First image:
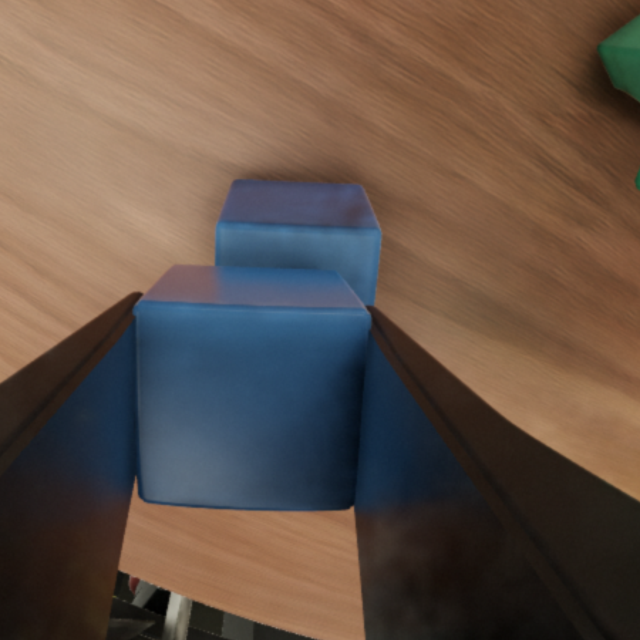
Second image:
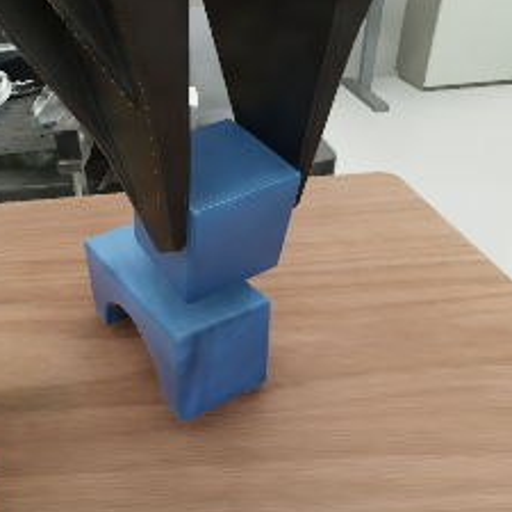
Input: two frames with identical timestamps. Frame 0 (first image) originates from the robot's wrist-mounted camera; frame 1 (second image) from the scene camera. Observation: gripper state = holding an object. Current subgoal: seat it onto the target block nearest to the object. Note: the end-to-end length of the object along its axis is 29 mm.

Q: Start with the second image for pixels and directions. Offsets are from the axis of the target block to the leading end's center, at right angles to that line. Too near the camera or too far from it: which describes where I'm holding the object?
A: Too near the camera.

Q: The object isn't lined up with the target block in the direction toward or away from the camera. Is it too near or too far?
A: Too near

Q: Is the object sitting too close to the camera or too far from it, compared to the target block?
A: Too close

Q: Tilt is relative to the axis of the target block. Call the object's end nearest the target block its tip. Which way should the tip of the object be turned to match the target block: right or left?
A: Right

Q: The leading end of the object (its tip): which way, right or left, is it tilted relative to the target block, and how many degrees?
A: Left, 5°

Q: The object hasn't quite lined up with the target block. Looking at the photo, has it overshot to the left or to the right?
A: It has overshot to the right.

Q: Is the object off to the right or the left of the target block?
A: It's off to the right.

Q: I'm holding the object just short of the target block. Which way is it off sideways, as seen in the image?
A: Right.

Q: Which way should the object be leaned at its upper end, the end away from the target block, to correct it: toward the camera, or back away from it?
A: Back away from it
